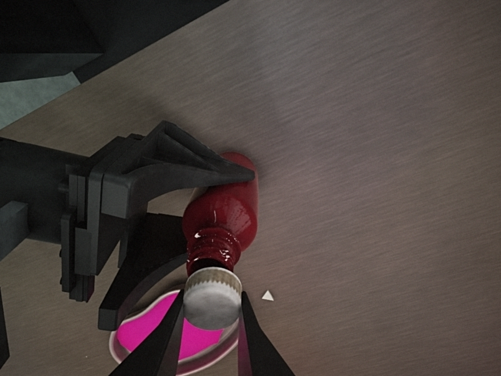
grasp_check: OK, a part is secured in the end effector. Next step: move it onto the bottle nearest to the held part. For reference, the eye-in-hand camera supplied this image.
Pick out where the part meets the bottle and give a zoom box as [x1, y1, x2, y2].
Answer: [170, 240, 280, 350]
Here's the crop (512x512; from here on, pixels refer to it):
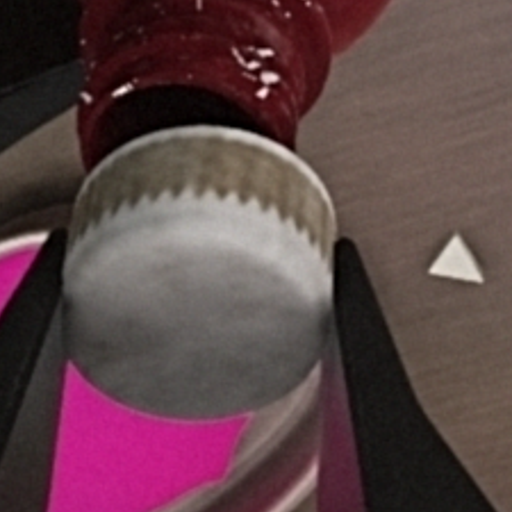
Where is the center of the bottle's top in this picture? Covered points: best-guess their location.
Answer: (180, 156)
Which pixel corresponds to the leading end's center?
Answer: (205, 226)
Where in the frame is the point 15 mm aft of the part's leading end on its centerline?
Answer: (193, 332)
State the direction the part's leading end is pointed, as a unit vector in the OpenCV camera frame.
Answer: [-0.03, -0.42, 0.91]
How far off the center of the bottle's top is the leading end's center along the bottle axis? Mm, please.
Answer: 6.4 mm
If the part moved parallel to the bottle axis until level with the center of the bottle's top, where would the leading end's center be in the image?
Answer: (212, 187)
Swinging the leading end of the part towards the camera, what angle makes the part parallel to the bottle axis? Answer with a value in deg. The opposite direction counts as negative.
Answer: +1
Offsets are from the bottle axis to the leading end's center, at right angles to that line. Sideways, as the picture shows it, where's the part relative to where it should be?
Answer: Too far right
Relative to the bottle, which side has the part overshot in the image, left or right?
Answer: Right
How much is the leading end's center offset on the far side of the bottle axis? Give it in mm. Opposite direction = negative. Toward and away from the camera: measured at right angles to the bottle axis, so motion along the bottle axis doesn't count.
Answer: +3.8
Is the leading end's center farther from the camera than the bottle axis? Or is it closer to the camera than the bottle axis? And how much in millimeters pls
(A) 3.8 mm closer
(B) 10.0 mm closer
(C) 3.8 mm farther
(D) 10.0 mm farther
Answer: C
